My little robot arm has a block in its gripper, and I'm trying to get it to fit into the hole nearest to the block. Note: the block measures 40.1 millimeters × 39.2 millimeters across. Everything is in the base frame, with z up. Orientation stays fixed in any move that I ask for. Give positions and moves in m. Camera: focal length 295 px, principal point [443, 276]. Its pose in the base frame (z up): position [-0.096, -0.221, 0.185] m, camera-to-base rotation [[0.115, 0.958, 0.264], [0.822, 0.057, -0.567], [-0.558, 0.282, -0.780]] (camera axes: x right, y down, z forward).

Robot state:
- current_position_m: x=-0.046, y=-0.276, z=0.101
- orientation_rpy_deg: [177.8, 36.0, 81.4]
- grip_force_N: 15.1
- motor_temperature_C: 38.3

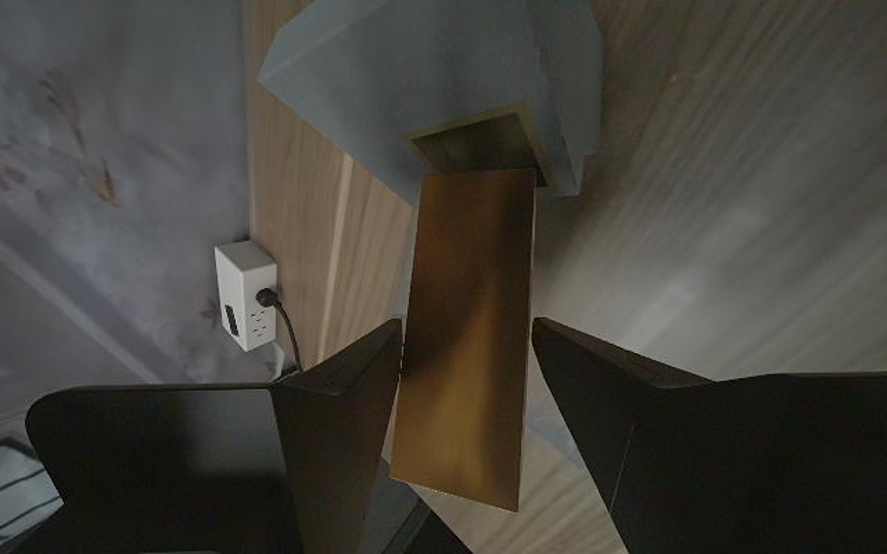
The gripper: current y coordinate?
-0.276 m
